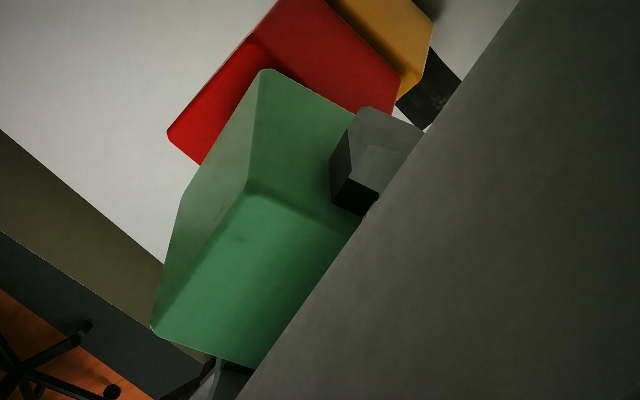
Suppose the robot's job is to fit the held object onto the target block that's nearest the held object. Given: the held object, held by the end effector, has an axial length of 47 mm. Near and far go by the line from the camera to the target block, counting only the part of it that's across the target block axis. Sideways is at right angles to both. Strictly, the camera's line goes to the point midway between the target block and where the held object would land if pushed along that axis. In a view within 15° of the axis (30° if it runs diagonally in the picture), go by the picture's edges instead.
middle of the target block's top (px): (266, 146)
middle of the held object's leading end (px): (297, 173)
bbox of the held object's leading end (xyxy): [180, 61, 421, 259]
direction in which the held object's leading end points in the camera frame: [-0.03, -0.63, 0.78]
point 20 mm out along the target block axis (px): (242, 189)
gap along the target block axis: 9.3 mm
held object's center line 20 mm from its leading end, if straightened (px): (275, 221)
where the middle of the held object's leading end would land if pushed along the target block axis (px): (306, 154)
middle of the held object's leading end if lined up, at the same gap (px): (256, 165)
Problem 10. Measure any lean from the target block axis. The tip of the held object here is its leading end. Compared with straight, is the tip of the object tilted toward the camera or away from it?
The tip is tilted 7° away from the camera.
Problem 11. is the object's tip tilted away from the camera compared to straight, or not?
yes
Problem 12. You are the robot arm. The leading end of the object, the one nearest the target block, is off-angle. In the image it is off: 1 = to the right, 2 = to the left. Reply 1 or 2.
2
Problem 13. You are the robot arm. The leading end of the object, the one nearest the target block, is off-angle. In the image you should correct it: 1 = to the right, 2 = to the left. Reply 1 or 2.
1
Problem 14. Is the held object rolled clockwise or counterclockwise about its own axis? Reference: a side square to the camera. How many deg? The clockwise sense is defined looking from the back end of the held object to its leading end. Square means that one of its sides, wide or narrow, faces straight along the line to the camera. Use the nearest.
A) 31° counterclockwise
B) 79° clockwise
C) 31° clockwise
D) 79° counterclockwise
C
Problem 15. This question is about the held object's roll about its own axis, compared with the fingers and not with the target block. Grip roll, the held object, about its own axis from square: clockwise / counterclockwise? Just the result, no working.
clockwise
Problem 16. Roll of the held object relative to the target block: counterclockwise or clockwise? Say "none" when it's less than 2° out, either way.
counterclockwise
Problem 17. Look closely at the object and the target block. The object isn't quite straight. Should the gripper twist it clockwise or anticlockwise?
clockwise
